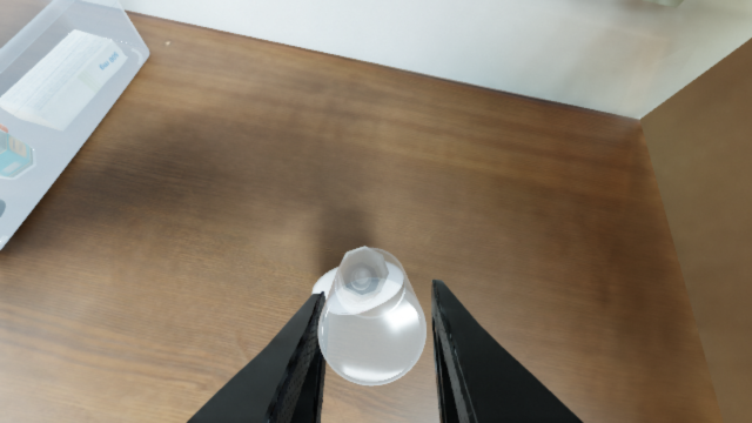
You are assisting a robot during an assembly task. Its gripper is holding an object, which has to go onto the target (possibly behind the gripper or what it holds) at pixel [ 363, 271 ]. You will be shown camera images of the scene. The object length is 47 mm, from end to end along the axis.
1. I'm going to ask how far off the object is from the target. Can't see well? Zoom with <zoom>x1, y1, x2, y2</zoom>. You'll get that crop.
<zoom>290, 180, 470, 360</zoom>
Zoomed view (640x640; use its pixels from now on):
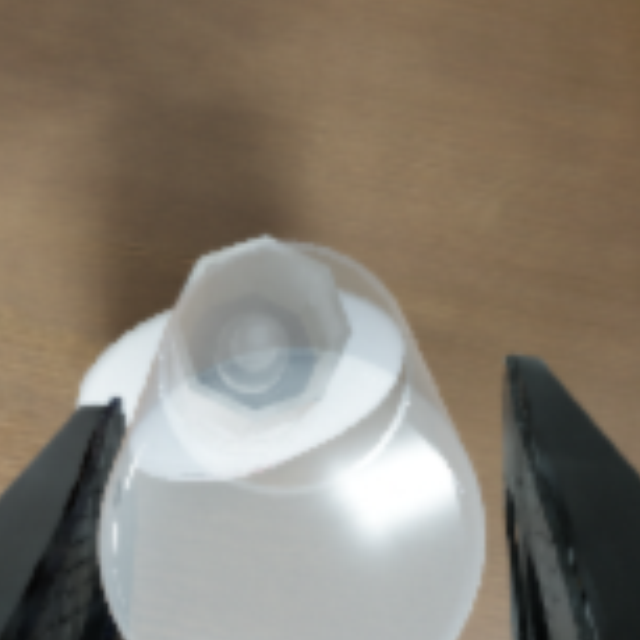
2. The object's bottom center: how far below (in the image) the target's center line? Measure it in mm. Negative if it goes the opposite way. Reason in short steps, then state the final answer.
Bottom at (286, 368), target at (260, 325)
Gap along the axis ≈ 15.6 mm
Pushed straight on, it lands at (277, 384)
Its miss has a component of 58.0 px toward the bottom of the picture
Scale that way ≈ 7.3 px/mm
Offset = 58.0 / 7.3 = 7.9 mm
So: 7.9
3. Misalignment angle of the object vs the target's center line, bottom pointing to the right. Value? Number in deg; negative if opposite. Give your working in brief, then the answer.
Bottom at (286, 368)
30 mm back along its center line: (289, 463)
If it were straight, that would be at (312, 326)
The difference has a component of 19.6 px to the left
At about 10.62 px/mm, that's 19.6 / 10.62 = 1.8 mm
Its tail end leans asin(1.8 / 30) = 3° that way, so its bottom points to the right
So: 3
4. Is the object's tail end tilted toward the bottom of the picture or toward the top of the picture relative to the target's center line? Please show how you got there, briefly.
Bottom at (286, 368)
30 mm back along its center line: (289, 463)
If it were straight, that would be at (312, 326)
The difference has a component of 134.6 px toward the bottom of the picture
At about 11.04 px/mm, that's 134.6 / 11.04 = 12.2 mm
Its tail end leans asin(12.2 / 30) = 24° that way, so its bottom points toward the top of the picture
So: down
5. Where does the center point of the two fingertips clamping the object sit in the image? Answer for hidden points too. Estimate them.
(302, 456)
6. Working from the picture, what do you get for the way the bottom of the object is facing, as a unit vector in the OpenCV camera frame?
[-0.03, -0.03, 1.00]
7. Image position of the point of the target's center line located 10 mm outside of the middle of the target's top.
(265, 312)
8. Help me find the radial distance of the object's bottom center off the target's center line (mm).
8.3 mm
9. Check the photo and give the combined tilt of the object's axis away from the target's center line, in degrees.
24 deg
